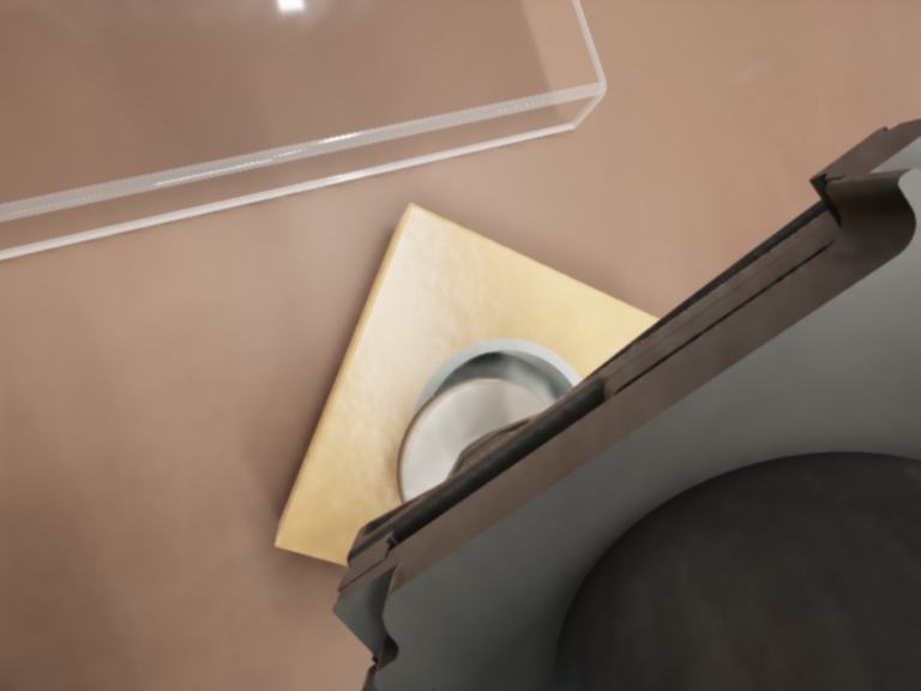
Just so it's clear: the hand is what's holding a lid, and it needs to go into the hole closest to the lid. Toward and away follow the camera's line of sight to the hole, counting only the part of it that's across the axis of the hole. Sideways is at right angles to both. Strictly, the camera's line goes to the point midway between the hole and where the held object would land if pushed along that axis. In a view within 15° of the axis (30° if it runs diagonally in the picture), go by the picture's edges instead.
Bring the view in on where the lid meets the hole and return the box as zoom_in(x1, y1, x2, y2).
zoom_in(200, 231, 660, 691)
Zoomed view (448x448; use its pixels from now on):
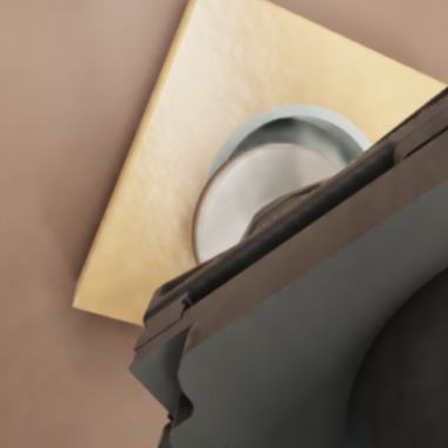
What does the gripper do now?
Move the lid 1.19 cm up in the image and 0.71 cm away from the camera. Then push it straight in.
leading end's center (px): (277, 229)
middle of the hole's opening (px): (301, 202)
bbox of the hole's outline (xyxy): [216, 115, 378, 292]
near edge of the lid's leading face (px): (197, 200)
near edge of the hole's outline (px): (221, 172)
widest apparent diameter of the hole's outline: 177 px
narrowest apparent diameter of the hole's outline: 162 px
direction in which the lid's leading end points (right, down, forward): [-0.28, 0.05, 0.96]
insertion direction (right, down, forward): [-0.28, 0.07, 0.96]
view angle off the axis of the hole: 23°
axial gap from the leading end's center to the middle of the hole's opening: 0.44 cm
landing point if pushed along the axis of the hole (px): (273, 227)
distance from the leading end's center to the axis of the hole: 1.38 cm
